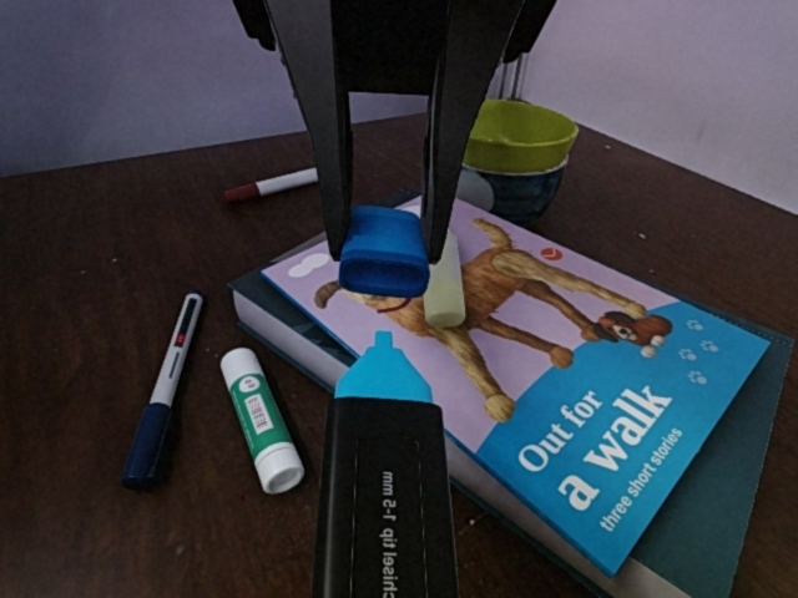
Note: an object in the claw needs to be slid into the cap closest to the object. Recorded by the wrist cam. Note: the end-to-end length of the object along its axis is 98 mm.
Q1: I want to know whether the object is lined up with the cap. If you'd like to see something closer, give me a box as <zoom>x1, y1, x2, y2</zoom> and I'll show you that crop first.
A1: <zoom>230, 210, 480, 460</zoom>
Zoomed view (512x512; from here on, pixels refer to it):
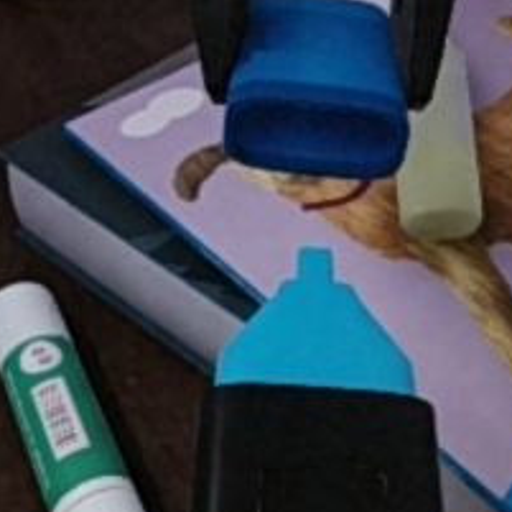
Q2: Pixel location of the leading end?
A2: (314, 248)
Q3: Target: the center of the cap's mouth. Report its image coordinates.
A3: (316, 140)
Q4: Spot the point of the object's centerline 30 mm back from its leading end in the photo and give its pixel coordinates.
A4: (315, 454)
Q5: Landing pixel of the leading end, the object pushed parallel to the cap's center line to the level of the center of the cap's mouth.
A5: (315, 164)
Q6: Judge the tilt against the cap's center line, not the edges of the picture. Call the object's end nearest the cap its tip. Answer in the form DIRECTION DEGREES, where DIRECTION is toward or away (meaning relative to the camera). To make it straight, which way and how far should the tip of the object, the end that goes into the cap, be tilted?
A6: away 6
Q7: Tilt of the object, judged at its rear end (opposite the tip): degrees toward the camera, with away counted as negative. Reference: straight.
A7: -6°
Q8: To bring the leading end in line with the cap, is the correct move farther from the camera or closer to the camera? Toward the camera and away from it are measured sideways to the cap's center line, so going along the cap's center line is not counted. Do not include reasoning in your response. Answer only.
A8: Closer
